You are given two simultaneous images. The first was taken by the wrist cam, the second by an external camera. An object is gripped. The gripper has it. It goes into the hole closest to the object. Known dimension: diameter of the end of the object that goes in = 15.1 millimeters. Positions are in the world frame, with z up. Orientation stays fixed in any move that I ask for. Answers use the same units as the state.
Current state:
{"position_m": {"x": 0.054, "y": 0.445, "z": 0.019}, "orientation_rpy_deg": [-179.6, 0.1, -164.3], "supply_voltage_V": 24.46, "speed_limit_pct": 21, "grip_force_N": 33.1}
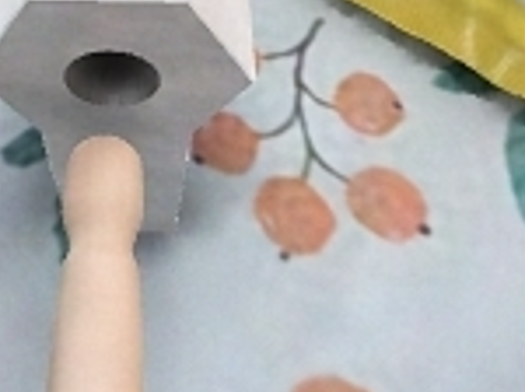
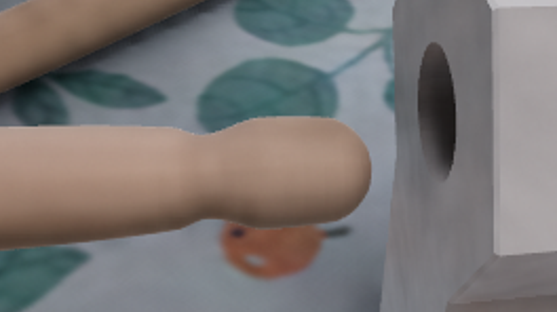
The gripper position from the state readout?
{"x": 0.054, "y": 0.445, "z": 0.019}
